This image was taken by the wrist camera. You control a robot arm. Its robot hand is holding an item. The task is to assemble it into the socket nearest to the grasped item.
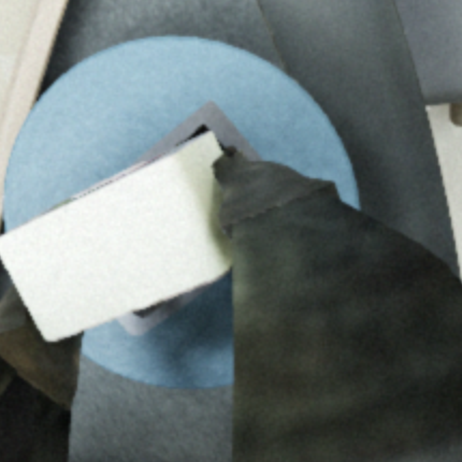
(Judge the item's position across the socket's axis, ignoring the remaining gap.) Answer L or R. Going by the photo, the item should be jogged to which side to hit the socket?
R
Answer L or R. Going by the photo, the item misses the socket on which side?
L
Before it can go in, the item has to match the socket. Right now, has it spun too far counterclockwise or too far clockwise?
clockwise
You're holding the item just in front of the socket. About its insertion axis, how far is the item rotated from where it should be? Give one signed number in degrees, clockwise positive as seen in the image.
+15°
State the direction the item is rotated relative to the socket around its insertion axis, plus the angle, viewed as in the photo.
clockwise, 15°
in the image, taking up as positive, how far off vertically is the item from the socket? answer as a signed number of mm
+6.0 mm
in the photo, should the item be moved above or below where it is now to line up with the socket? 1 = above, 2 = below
2
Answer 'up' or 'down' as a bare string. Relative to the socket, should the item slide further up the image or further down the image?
down
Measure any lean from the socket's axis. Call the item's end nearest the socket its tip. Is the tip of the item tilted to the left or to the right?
The tip is tilted to the right.
